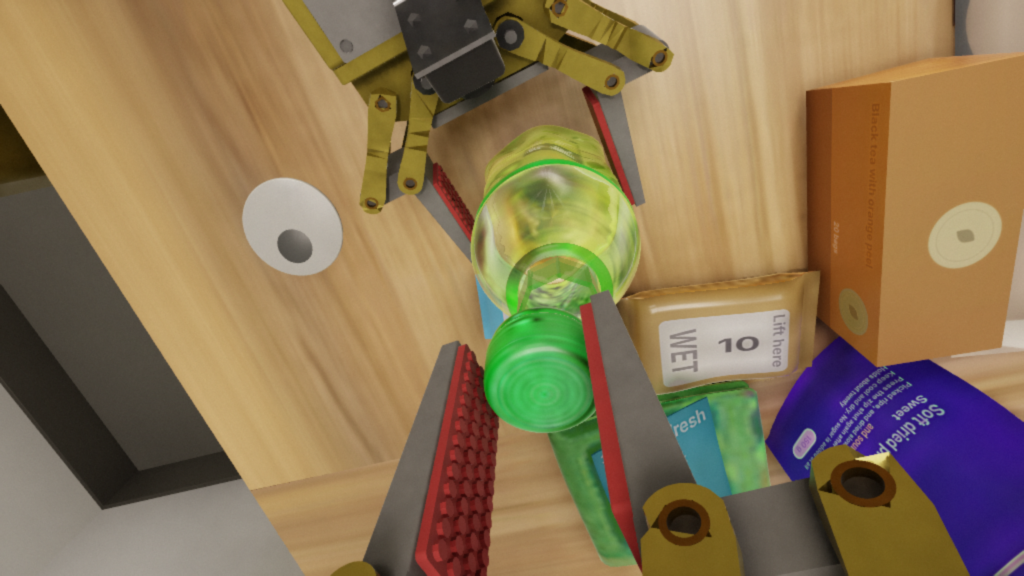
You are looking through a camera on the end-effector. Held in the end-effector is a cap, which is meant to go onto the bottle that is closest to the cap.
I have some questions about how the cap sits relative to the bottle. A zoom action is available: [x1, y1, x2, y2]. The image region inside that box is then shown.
[430, 230, 640, 440]
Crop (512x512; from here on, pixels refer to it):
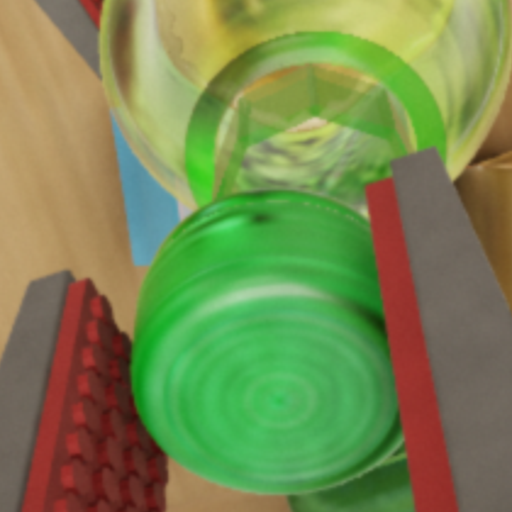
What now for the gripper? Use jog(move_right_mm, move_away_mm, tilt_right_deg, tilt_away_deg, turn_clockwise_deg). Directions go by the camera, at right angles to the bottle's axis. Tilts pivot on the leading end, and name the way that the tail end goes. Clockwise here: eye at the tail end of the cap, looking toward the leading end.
jog(5.6, -6.8, -1, -8, 0)
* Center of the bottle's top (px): (319, 206)
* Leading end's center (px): (274, 293)
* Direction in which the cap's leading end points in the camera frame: [0.02, -0.51, 0.86]
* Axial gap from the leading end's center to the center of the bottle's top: 7.3 mm
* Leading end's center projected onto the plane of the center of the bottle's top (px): (274, 261)
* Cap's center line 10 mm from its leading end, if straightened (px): (275, 342)
